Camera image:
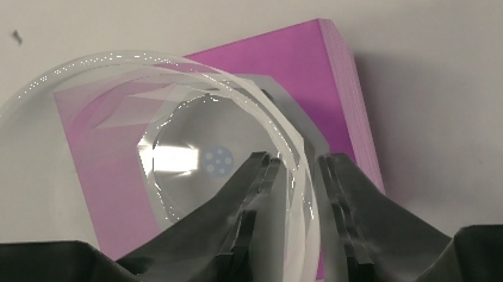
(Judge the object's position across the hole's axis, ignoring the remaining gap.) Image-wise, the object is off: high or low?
High
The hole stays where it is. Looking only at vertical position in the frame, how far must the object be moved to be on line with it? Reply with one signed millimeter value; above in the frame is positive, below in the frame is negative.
-11 mm
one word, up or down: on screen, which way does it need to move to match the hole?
down
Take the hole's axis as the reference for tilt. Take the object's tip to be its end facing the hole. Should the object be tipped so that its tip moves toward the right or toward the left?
Its tip should move toward the right.
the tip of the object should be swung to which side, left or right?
right
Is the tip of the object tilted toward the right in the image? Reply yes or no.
no
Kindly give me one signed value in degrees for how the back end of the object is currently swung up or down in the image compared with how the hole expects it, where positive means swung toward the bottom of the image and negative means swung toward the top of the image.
-2°
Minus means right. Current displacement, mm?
-4 mm
